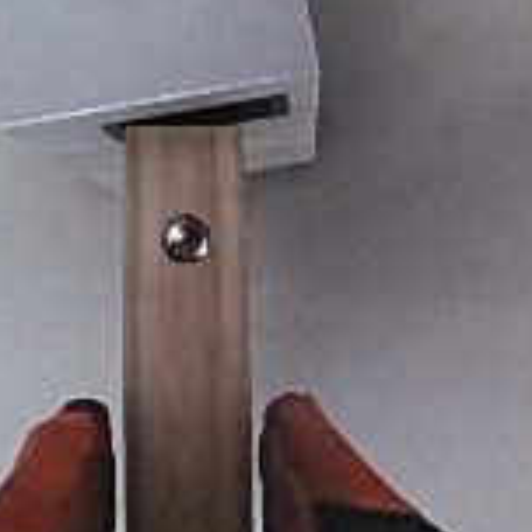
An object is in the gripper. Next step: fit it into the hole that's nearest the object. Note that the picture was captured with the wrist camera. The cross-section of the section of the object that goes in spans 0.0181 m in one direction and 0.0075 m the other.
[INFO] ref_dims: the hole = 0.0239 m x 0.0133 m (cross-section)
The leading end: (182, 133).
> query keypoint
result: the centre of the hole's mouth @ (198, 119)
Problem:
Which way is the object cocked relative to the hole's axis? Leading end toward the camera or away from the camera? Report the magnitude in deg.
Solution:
Away, 9°
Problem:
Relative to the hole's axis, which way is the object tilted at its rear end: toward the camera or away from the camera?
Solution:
Toward
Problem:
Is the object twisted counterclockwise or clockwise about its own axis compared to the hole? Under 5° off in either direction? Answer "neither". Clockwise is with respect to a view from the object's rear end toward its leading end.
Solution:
Clockwise
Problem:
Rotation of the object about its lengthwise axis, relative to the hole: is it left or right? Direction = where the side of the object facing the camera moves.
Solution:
Right
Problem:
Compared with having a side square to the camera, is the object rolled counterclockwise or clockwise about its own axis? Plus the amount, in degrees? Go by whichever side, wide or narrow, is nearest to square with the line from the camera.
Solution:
Clockwise, 3°
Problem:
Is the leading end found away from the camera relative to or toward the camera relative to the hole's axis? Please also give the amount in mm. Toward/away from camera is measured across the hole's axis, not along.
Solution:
Unclear from this view: somewhere between 3 mm toward and 9 mm away. A closer look or another angle would help.
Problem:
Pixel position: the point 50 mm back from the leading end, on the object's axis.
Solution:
(187, 457)
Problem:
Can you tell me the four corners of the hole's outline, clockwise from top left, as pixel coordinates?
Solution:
(115, 124), (271, 97), (274, 115), (132, 139)
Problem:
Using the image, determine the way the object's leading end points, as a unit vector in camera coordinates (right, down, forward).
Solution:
[-0.01, -0.93, 0.36]
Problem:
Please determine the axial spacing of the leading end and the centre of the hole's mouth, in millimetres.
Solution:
2 mm
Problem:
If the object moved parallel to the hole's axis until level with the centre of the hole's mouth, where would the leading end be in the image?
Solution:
(181, 122)
